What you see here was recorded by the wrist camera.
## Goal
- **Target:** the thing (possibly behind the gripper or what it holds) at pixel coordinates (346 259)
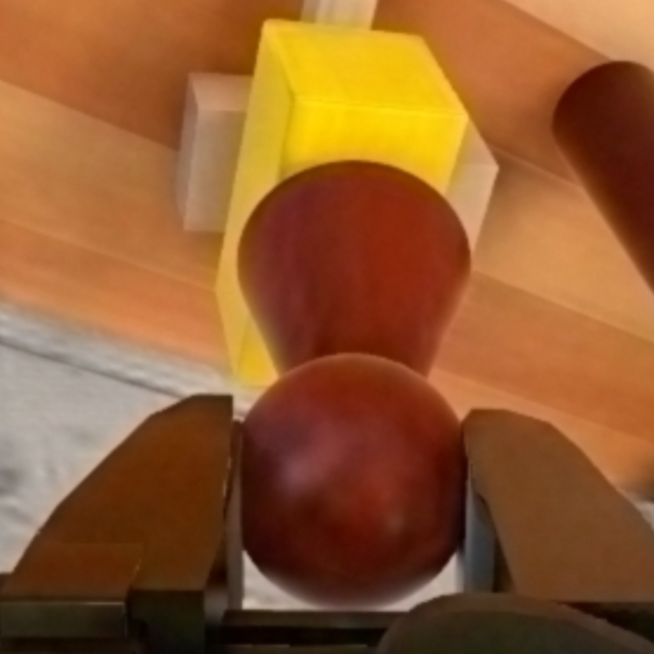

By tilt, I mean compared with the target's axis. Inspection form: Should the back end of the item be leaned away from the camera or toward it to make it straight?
The back end should be leaned 10.7° away from the camera.
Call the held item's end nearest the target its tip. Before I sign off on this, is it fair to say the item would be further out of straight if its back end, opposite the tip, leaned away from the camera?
No
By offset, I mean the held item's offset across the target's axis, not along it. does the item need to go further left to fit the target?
yes
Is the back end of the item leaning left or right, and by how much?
Left, 10.0°
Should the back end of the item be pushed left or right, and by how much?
Right, 10.0°
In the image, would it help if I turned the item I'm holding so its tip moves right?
No
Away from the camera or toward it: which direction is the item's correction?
Away from the camera.
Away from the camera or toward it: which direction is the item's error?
Toward the camera.
